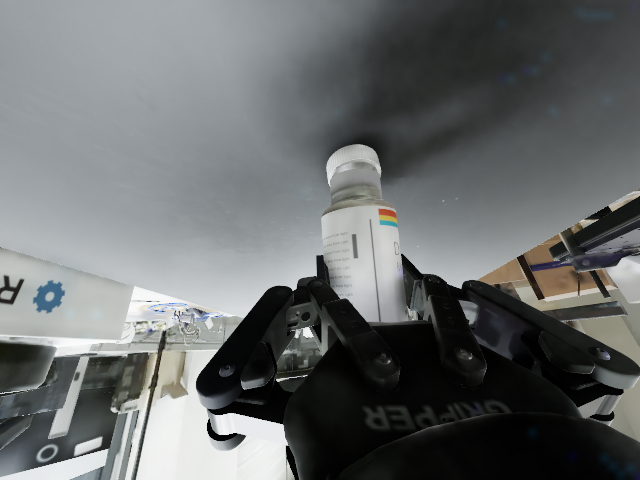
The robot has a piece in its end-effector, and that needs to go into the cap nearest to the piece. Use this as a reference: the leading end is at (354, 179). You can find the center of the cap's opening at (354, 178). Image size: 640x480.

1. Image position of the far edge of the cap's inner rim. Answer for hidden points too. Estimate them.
(356, 192)
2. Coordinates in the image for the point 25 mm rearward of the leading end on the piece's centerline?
(357, 214)
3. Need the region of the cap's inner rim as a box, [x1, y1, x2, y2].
[331, 161, 378, 192]
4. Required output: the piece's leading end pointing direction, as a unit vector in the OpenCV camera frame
[-0.06, -0.98, 0.16]
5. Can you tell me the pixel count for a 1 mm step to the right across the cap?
1.4
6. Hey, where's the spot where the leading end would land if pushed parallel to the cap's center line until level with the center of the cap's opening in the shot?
(352, 171)
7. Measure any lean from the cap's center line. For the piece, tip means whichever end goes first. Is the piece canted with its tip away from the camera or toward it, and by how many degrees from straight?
Tip toward the camera, 15°
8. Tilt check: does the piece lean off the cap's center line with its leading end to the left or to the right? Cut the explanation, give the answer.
right
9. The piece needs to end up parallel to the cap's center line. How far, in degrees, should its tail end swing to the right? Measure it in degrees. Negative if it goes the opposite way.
5
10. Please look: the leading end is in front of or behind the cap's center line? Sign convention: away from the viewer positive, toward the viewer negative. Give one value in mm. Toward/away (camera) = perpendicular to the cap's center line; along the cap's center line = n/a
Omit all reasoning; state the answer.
-8.1
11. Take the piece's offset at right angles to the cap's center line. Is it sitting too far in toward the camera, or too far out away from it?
Too far in toward the camera
